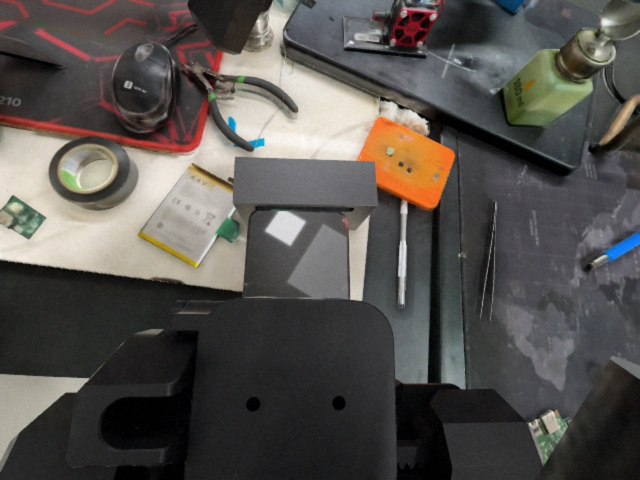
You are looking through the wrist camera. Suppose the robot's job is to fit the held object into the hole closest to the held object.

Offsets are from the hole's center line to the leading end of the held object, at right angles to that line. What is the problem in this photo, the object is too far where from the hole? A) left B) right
A
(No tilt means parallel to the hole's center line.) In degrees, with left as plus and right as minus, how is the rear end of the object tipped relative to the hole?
+2°
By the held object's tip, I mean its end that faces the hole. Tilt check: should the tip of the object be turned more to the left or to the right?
left
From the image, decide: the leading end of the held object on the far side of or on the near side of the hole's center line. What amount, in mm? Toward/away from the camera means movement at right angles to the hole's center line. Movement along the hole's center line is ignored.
Can't tell exactly from this view: somewhere between 11 mm to the near side and 0 mm. I'd look again from closer, or from another side.
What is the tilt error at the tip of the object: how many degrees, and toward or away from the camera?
2° away from the camera
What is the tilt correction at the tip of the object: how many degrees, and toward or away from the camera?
2° toward the camera
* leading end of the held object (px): (299, 211)
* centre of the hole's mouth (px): (305, 209)
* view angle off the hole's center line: 71 deg
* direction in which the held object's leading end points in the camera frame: [0.00, -0.96, 0.27]
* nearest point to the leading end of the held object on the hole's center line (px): (305, 212)
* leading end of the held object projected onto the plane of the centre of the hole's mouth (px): (299, 207)
